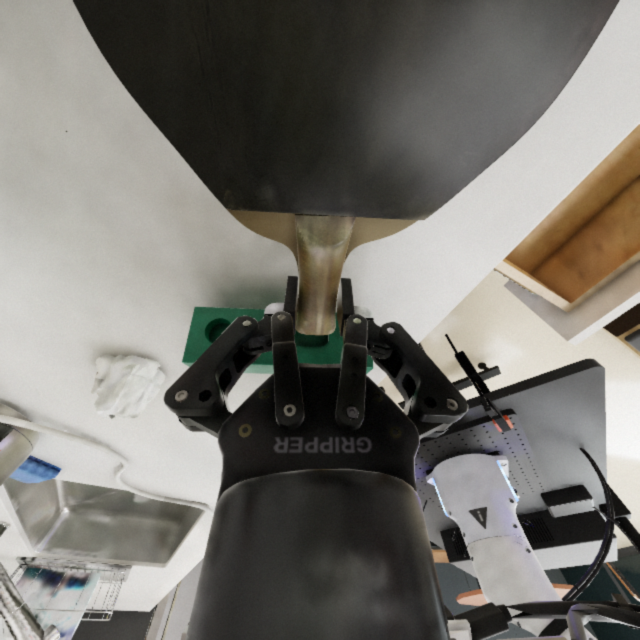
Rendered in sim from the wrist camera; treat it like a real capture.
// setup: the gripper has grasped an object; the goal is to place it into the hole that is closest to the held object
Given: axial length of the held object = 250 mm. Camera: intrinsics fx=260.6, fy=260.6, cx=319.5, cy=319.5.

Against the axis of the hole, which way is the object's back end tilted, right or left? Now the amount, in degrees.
0°

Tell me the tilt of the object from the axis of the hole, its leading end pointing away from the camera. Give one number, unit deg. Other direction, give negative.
-12

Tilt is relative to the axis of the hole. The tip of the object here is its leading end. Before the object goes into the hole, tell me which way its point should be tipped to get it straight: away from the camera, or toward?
Away

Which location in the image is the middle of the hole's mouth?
[309, 334]

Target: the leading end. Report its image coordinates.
[314, 324]

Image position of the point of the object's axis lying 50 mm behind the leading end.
[319, 281]

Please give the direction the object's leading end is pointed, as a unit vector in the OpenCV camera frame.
[-0.08, 0.58, 0.81]

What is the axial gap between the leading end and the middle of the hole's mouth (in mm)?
21 mm
